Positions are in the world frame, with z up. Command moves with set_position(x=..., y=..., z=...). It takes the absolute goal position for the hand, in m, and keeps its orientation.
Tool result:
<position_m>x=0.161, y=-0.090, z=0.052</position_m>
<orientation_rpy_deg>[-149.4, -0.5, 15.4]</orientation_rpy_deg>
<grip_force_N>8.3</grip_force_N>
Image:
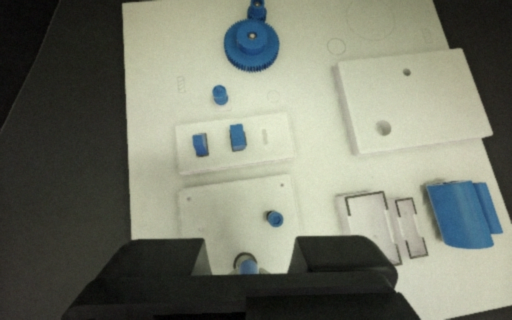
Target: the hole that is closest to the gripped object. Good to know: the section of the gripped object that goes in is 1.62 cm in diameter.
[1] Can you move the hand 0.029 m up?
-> set_position(x=0.161, y=-0.090, z=0.081)
